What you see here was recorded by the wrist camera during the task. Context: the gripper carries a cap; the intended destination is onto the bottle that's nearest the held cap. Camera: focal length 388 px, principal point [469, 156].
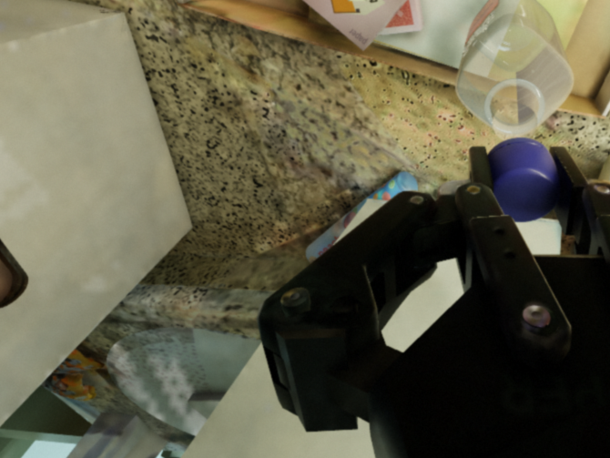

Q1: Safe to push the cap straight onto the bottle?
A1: No. Tilt the cap's back end 5.5 degrees left and 3.5 degrees toward the camera, pivoting on its leading end. Then push it straight on.
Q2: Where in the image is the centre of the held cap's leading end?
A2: [517, 164]
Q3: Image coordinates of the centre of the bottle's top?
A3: [514, 123]
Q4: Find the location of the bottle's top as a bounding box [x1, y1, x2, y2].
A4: [492, 103, 537, 143]
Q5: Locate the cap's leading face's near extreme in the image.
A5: [516, 136]
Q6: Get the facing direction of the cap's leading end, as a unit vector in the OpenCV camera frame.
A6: [-0.02, -0.60, 0.80]
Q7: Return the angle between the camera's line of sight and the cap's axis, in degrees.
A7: 38.9 degrees
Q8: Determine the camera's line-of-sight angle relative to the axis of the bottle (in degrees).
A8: 29.1 degrees
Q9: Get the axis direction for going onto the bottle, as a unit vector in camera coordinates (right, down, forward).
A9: [0.08, -0.56, 0.83]
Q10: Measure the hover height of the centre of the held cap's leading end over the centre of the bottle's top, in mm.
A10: 36.3 mm
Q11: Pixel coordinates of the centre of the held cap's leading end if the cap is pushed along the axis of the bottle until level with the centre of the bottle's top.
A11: [515, 123]
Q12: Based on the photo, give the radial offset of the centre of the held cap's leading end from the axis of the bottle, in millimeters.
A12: 0.6 mm
